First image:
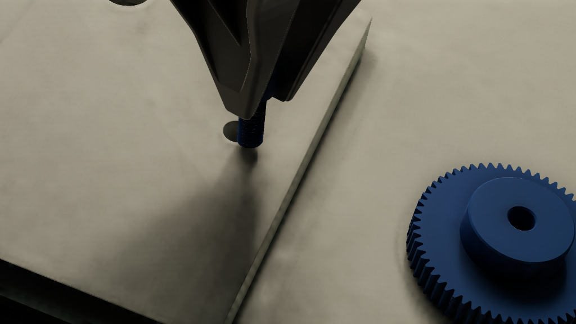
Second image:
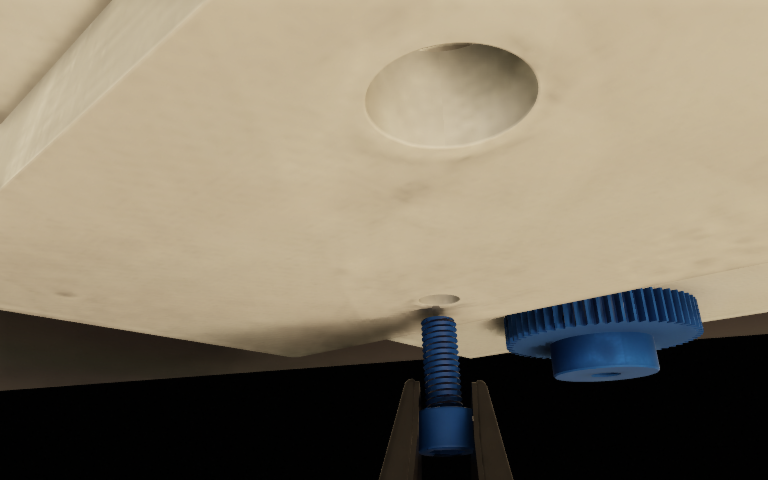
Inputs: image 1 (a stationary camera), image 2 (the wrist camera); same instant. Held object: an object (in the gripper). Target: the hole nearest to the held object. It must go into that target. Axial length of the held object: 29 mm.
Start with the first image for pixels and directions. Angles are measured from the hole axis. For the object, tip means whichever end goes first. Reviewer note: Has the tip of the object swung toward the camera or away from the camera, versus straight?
The tip has swung 5.7° toward the camera.
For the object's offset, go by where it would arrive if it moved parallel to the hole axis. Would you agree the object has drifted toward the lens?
Yes
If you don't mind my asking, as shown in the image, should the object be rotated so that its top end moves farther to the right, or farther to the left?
Its top end should move 3.9° farther to the right.
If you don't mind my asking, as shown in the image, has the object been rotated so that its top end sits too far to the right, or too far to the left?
Its top end sits 3.9° too far to the left.
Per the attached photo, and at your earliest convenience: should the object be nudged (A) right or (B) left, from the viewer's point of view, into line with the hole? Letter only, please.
B
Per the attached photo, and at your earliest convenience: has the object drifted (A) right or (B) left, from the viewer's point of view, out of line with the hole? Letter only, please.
A
